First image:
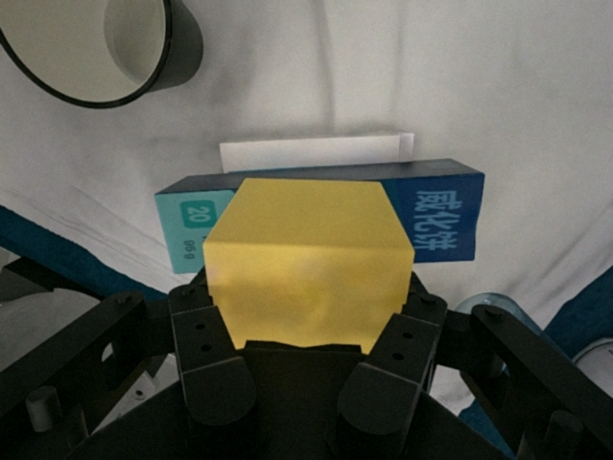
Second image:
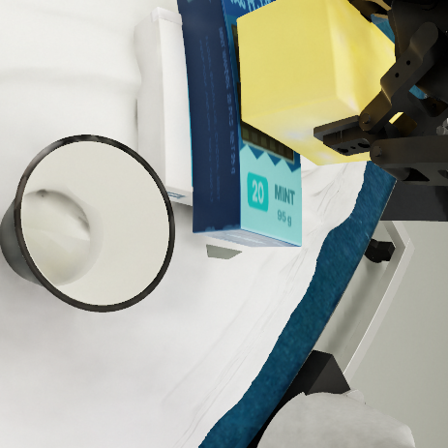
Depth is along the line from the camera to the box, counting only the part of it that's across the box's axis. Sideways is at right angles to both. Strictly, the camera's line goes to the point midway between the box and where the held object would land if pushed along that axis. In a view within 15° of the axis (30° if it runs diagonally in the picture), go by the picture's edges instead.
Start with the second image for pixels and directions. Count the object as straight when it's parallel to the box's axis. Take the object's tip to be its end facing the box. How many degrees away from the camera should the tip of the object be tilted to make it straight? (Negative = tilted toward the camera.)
4°
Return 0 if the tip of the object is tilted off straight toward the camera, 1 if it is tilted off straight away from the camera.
0
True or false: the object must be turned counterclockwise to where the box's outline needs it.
True
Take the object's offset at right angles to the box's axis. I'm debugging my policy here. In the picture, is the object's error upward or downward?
Downward
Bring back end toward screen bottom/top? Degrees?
Toward screen top, 2°
